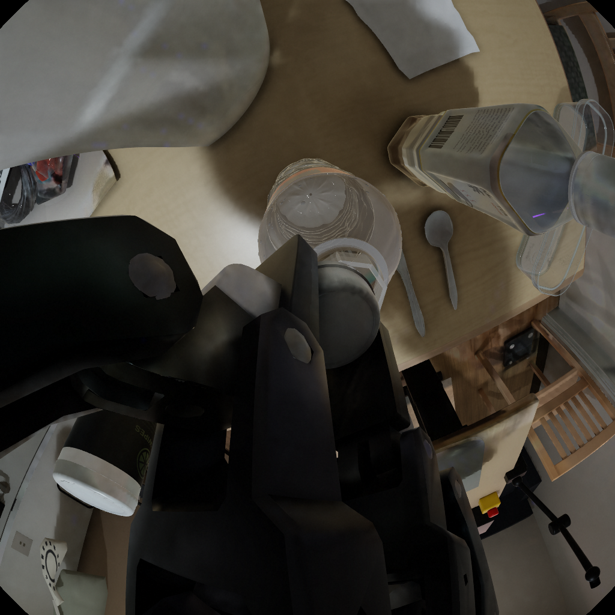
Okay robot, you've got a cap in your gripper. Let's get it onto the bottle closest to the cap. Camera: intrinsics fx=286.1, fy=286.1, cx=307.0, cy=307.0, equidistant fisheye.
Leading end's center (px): [323, 310]
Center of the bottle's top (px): [348, 296]
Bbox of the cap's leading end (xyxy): [270, 260, 371, 353]
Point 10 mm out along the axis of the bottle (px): [354, 315]
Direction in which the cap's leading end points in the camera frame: [-0.20, -0.42, 0.88]
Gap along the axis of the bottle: 5.1 mm
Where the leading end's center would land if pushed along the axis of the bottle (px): [321, 301]
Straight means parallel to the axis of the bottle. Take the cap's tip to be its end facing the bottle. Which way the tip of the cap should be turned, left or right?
It should be turned to the right.
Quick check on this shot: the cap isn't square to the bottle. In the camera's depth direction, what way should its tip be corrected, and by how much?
Toward the camera, 4°
